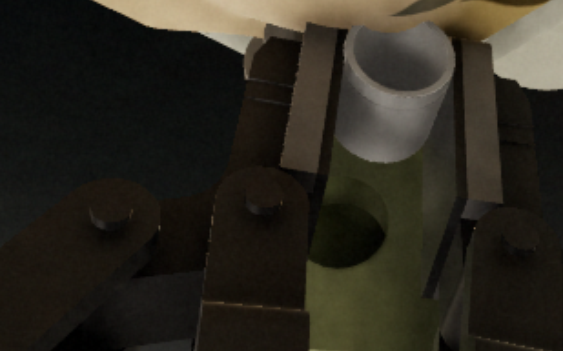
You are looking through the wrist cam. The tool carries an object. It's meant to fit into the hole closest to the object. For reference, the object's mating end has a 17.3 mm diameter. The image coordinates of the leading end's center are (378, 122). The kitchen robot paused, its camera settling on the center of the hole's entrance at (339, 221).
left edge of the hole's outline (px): (289, 220)
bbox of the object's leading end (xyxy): [327, 80, 428, 166]
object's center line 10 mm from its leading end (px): (389, 86)
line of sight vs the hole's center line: 25°
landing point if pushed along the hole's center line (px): (373, 203)
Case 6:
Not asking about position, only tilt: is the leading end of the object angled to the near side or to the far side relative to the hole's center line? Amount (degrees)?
6° to the near side
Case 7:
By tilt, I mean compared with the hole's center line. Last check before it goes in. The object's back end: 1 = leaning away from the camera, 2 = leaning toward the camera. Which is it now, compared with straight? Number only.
1
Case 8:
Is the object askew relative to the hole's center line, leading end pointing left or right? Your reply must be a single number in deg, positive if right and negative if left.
-9
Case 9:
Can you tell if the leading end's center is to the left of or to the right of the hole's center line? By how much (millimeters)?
6 mm right
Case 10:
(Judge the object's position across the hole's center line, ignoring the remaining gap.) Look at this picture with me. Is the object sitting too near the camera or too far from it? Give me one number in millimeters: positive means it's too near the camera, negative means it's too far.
-4 mm
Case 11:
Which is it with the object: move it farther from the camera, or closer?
Move it closer to the camera, 4 mm.
